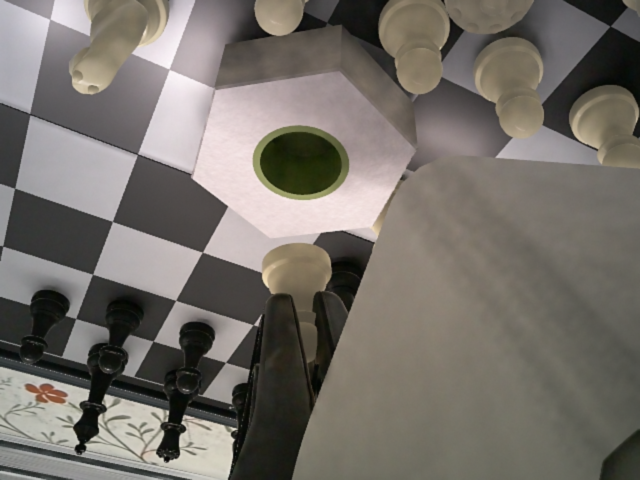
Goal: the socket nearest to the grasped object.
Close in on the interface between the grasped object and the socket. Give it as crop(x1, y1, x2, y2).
crop(170, 70, 460, 360)
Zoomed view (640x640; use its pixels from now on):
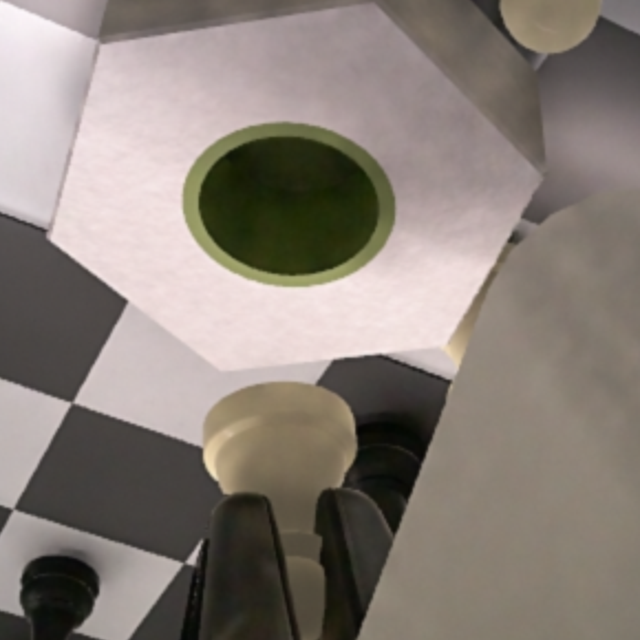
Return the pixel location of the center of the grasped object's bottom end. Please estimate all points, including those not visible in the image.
(278, 424)
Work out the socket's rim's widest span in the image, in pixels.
181 px
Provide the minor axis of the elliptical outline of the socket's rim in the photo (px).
138 px
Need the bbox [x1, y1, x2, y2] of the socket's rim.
[198, 136, 378, 275]
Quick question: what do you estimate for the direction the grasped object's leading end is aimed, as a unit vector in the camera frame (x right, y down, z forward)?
[-0.08, -0.80, 0.60]
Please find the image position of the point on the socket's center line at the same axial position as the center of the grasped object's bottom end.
(276, 349)
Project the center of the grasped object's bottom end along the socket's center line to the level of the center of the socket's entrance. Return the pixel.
(290, 284)
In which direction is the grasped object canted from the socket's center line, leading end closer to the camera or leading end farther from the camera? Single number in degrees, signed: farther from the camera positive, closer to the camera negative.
-6
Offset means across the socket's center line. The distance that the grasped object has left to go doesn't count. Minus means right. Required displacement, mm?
1 mm
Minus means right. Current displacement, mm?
-1 mm
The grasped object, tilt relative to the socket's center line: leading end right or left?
Left
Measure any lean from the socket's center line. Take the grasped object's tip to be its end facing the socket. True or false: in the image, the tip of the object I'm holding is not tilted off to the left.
False
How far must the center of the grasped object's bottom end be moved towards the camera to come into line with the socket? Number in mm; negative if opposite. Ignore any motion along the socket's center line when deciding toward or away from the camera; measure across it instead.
+11
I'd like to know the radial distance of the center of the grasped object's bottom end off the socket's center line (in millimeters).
11 mm
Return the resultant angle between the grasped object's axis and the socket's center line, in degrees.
9°
